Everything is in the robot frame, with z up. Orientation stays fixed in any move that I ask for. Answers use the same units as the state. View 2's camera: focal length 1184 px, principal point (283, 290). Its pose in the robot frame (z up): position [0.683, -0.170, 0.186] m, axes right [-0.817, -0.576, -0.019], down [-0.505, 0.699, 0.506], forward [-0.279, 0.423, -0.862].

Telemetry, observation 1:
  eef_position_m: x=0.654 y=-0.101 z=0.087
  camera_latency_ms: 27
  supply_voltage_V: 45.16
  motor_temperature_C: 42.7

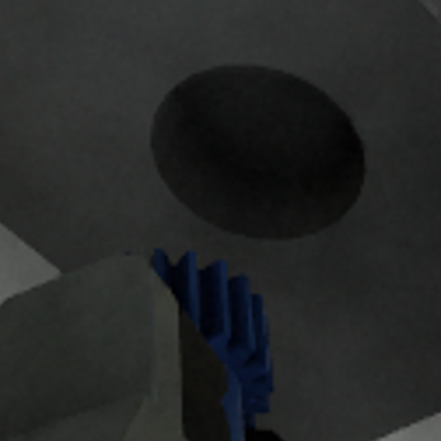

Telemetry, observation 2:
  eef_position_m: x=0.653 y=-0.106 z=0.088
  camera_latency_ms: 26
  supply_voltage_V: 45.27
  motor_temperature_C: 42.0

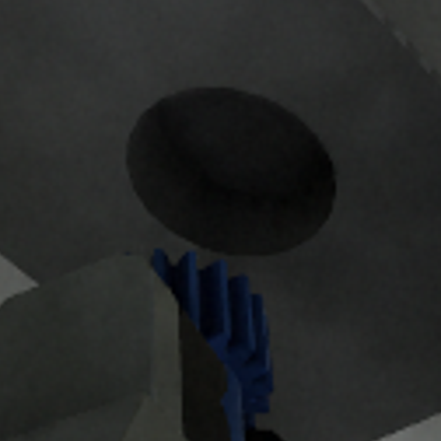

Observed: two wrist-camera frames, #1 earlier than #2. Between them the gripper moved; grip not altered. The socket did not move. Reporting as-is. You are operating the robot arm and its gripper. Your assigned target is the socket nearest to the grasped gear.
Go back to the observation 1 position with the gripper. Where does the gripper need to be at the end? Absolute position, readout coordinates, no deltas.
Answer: x=0.654 y=-0.101 z=0.087

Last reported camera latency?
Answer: 26 ms
